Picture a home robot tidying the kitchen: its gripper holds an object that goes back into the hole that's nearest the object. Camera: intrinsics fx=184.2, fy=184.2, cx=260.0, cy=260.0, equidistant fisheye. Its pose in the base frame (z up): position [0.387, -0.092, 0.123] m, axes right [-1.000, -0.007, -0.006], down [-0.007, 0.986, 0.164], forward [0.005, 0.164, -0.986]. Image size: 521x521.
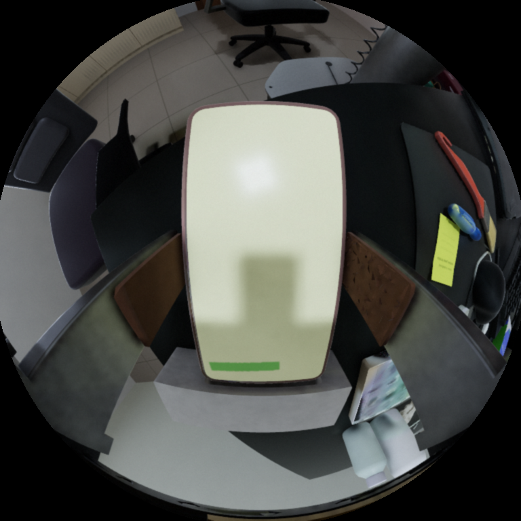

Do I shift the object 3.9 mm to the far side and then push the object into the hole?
Yes. It's already straight, so go ahead.

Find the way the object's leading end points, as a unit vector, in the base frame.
[-0.01, 1.00, -0.03]

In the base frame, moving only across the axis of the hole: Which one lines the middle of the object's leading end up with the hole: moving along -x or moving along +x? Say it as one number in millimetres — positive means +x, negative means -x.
-0.5

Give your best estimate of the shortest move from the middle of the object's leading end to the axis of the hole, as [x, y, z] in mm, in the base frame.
[-0.5, 0.0, -3.9]

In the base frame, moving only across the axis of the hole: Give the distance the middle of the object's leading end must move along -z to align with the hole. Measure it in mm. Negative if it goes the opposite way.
3.9
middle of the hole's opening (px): (263, 381)
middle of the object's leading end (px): (262, 380)
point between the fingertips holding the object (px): (264, 255)
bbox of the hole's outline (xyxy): [205, 373, 321, 387]
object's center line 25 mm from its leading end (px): (263, 351)
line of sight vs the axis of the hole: 43°
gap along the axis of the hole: 5.5 mm
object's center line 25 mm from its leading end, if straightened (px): (263, 351)
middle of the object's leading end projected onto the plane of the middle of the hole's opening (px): (262, 385)
